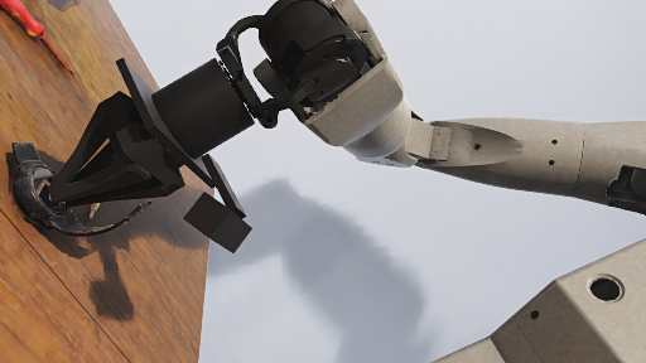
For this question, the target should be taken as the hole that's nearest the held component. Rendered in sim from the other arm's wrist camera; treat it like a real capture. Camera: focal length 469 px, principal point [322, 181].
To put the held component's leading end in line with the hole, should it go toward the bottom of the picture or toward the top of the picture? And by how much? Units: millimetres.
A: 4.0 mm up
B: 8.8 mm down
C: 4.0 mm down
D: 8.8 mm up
A

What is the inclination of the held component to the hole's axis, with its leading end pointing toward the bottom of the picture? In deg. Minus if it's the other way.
-6

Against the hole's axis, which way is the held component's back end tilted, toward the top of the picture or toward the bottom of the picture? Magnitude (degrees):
Down, 6 deg

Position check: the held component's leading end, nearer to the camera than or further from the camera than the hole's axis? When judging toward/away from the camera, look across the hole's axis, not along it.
Nearer

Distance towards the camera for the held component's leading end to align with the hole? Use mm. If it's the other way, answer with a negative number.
-5.9
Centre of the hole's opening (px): [51, 191]
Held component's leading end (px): [55, 195]
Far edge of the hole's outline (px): [62, 186]
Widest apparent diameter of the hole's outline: 49 px
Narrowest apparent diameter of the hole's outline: 25 px
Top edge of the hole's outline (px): [38, 169]
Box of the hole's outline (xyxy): [33, 169, 67, 212]
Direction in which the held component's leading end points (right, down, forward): [-0.95, 0.31, 0.06]
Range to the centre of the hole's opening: 41.0 cm
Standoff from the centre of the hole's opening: 3.7 mm
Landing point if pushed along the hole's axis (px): [50, 197]
